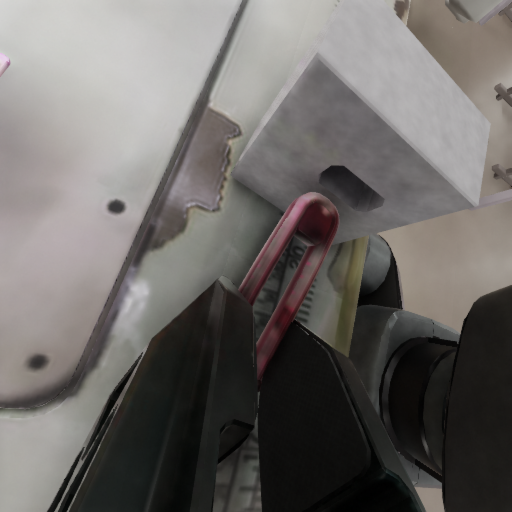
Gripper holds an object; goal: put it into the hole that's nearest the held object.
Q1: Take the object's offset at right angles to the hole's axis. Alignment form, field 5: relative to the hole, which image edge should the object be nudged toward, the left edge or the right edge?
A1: Right edge
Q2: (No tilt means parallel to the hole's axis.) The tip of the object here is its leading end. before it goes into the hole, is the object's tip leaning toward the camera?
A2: yes
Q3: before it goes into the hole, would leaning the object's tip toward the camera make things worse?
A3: yes
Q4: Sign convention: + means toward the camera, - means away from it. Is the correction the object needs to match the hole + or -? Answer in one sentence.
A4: The correction is +.
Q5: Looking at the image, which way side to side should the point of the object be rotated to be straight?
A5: Left
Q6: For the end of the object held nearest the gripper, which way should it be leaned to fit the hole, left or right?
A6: right
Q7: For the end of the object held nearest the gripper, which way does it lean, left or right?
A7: left
